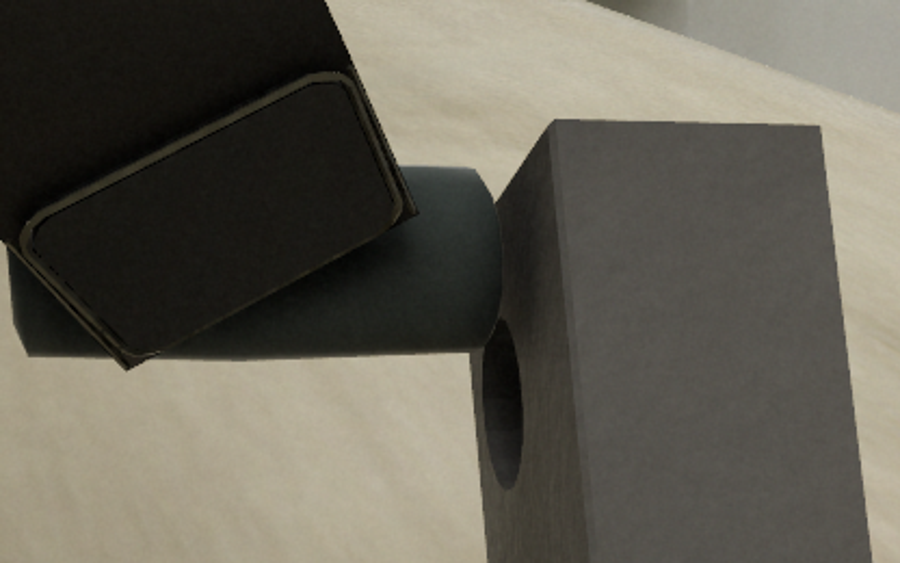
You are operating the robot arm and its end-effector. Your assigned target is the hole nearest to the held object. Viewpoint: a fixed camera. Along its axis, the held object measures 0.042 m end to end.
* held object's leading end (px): [478, 259]
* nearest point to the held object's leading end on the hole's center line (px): [467, 404]
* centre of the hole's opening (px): [501, 402]
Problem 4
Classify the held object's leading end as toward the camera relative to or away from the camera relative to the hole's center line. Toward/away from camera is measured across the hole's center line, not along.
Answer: toward
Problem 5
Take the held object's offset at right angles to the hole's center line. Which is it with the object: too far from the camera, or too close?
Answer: Too close to the camera, 9.2 mm.
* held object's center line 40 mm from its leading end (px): [31, 266]
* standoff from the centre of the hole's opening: 3.6 mm
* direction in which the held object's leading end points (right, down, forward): [0.89, -0.08, 0.46]
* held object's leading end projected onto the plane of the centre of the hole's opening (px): [514, 259]
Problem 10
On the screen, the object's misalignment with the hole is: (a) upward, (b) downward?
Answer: (a) upward
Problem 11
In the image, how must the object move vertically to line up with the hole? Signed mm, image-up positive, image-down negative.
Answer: -14.9 mm
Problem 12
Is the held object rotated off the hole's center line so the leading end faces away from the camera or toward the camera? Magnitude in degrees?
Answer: away, 7°
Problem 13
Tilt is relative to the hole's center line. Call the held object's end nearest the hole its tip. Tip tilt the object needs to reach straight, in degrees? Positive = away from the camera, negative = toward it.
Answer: -7°
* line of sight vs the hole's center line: 78°
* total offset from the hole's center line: 17.5 mm
